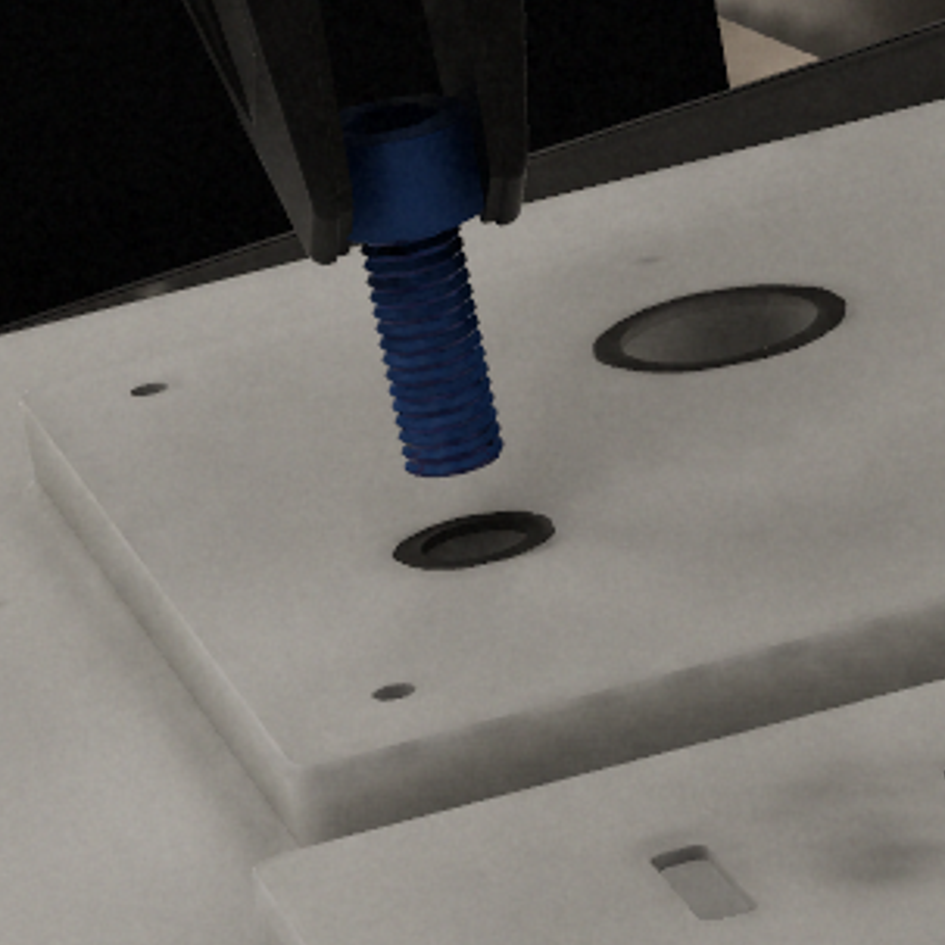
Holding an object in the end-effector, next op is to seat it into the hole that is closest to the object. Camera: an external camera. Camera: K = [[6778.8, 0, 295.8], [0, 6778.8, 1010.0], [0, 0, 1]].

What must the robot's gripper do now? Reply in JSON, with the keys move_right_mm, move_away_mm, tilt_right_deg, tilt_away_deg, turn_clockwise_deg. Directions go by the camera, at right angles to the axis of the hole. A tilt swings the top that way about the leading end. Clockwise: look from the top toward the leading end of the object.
{"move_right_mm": 0.4, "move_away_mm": -1.7, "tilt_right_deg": -1, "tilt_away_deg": 1, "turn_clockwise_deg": 0}
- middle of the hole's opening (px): [474, 540]
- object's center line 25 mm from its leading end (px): [404, 161]
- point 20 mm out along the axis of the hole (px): [429, 302]
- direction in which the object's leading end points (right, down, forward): [0.17, 0.90, 0.40]
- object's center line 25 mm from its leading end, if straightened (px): [398, 160]
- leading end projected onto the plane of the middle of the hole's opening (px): [468, 534]
